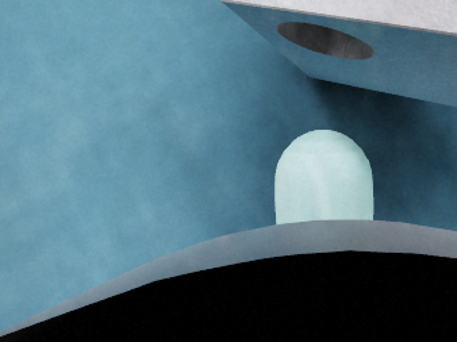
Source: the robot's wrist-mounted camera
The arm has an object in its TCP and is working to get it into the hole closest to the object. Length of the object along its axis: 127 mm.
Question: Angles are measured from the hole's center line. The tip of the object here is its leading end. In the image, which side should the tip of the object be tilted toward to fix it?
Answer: Right

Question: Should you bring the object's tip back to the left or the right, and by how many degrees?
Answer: The right, 16°

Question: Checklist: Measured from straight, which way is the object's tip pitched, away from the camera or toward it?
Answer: The tip is pitched 6° toward the camera.

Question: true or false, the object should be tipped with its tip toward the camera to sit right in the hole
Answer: false

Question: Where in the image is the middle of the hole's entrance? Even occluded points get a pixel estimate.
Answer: (325, 42)

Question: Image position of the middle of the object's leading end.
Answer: (322, 129)

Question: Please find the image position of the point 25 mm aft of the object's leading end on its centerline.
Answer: (324, 206)

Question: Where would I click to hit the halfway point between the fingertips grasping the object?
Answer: (325, 302)

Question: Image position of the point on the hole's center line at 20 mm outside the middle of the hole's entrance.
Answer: (309, 98)

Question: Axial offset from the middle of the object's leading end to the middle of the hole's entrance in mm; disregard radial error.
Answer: 28.7 mm

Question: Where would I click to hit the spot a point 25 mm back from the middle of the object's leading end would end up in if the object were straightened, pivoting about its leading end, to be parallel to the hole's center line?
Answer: (302, 204)

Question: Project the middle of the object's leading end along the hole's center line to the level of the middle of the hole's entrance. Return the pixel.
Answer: (343, 48)

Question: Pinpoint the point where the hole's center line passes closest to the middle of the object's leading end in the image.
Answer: (302, 123)

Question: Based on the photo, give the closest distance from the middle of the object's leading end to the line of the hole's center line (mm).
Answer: 7.1 mm
